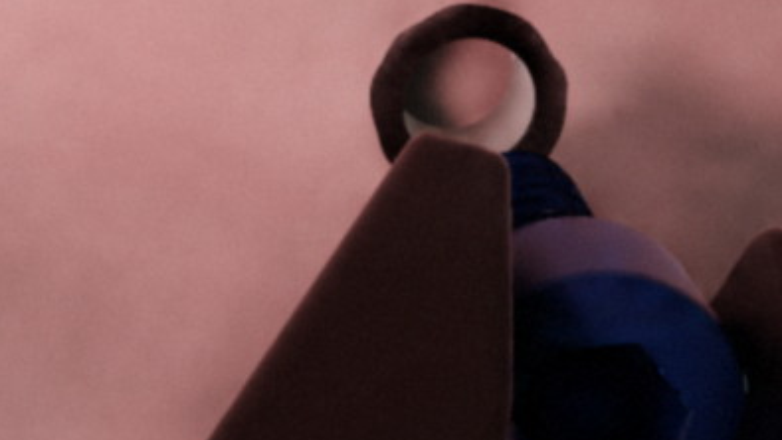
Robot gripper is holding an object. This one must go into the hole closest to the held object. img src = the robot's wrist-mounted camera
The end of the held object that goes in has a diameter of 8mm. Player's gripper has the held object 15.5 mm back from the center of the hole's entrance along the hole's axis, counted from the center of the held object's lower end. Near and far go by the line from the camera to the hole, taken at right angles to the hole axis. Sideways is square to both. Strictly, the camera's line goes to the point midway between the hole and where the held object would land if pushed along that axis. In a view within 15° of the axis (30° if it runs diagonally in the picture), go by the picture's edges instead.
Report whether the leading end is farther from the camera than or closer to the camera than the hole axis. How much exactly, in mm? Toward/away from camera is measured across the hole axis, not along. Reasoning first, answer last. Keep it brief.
Leading end at (511,216), hole at (470,104)
Gap along the axis ≈ 15.5 mm
Pushed straight in, it lands at (473,141)
Its miss has a component of 34.0 px farther from the camera
Scale that way ≈ 14.53 px/mm
Offset = 34.0 / 14.53 = 2.3 mm
=> 2.3 mm farther
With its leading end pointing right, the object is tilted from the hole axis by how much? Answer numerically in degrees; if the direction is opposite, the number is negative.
1
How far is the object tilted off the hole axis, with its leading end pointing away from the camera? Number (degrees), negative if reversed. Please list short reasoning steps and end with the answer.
Leading end at (511,216)
20 mm back along its center line: (566,350)
If it were straight, that would be at (584,360)
The difference has a component of 17.4 px closer to the camera
At about 20.44 px/mm, that's 17.4 / 20.44 = 0.9 mm
Its rear end leans asin(0.9 / 20) = 3° that way, so its leading end points farther from the camera
=> 3
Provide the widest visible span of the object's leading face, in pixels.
145
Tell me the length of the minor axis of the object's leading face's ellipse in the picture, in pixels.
135
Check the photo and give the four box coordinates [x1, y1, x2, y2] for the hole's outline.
[402, 38, 536, 169]
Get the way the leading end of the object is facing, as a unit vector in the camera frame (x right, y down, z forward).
[-0.21, -0.19, 0.96]
